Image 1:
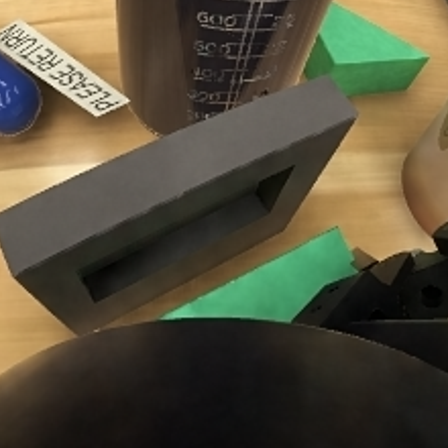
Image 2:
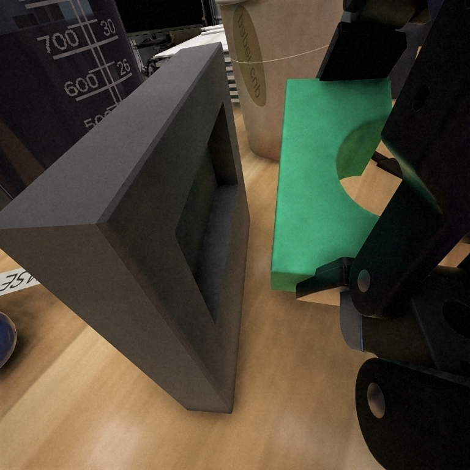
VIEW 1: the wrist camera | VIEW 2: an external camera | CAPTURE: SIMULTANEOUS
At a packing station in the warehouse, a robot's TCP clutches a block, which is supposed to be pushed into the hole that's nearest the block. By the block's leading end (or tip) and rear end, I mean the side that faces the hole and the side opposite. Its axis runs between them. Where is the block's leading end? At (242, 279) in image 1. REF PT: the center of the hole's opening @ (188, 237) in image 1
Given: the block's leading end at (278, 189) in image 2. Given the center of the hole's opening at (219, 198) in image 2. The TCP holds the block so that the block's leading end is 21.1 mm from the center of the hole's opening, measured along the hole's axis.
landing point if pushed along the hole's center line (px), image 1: (212, 230)
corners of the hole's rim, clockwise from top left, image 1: (75, 271), (295, 164), (269, 213), (94, 303)
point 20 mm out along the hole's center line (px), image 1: (217, 287)

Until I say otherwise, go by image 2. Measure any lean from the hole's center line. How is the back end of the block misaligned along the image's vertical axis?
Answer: Tilted down

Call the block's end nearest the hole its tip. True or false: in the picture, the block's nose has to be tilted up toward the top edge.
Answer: False

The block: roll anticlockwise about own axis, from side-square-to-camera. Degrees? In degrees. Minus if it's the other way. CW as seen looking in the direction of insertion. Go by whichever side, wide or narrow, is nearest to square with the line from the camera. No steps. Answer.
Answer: -29.4
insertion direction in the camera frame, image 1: [-0.53, -0.82, 0.23]

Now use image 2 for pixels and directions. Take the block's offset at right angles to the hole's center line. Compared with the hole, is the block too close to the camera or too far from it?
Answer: Too far

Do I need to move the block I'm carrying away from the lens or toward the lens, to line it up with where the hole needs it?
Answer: I need to move it toward the lens.
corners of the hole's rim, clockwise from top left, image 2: (223, 100), (238, 184), (215, 325), (173, 233)
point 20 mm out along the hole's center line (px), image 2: (275, 194)

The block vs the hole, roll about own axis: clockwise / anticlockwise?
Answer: anticlockwise

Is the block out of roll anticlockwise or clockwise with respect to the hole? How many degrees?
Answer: anticlockwise, 25.0°
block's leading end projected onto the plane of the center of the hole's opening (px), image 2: (225, 192)
